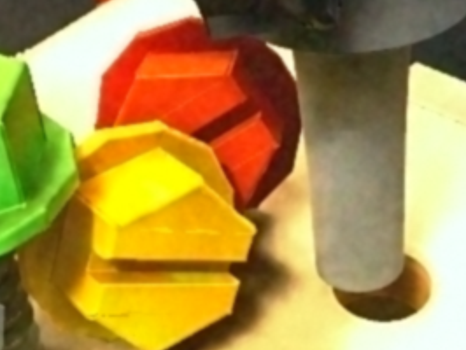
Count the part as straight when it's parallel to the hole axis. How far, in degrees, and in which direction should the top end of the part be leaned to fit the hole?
4° to the right
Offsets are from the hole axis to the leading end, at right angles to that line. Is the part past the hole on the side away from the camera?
Yes
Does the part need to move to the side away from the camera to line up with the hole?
No
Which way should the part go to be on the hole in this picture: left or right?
right
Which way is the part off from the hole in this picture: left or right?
left
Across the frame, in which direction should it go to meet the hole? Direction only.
right
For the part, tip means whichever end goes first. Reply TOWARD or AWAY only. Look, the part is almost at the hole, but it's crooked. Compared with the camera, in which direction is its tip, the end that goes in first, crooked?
TOWARD
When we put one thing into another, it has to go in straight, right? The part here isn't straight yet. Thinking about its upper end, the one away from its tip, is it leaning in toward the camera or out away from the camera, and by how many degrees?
Out away from the camera, 6 degrees.
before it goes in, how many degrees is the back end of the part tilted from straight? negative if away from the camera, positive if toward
-6°
